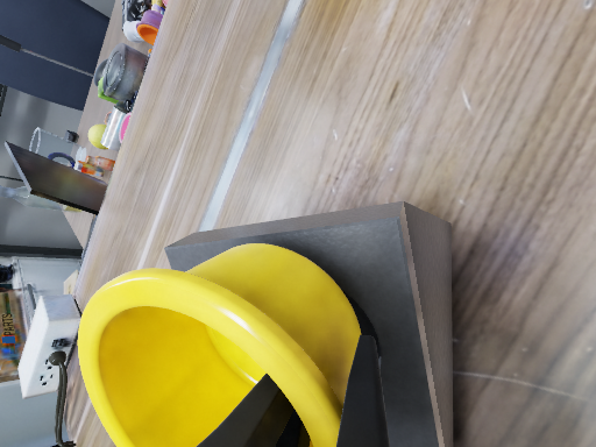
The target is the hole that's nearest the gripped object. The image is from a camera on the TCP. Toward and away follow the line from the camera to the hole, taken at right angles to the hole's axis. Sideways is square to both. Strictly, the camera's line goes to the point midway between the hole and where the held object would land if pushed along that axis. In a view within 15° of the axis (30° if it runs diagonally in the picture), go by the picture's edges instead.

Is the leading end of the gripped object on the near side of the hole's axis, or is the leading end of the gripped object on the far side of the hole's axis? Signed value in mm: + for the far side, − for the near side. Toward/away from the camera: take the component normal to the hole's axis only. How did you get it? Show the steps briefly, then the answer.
Leading end at (276, 323), hole at (298, 343)
Gap along the axis ≈ 13.9 mm
Pushed straight in, it lands at (289, 304)
Its miss has a component of 27.4 px to the near side
Scale that way ≈ 1.83 px/mm
Offset = 27.4 / 1.83 = 15.0 mm
So: -15.0
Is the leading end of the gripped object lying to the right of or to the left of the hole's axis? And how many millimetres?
11.7 mm left
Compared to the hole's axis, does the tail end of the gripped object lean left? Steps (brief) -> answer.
Leading end at (276, 323)
30 mm back along its center line: (230, 380)
If it were straight, that would be at (235, 381)
The difference has a component of 4.8 px left
At about 3.34 px/mm, that's 4.8 / 3.34 = 1.4 mm
Its tail end leans asin(1.4 / 30) = 3° that way, so its leading end points right
So: yes
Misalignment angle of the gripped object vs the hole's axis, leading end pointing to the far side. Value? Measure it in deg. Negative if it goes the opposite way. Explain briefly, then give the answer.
Leading end at (276, 323)
30 mm back along its center line: (230, 380)
If it were straight, that would be at (235, 381)
The difference has a component of 2.6 px to the far side
At about 2.25 px/mm, that's 2.6 / 2.25 = 1.2 mm
Its tail end leans asin(1.2 / 30) = 2° that way, so its leading end points to the near side
So: -2
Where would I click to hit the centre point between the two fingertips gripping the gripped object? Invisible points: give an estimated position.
(338, 350)
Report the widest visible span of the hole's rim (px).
166
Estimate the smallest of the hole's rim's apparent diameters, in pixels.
124
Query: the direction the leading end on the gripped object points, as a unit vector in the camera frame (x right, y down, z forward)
[0.40, -0.31, 0.86]
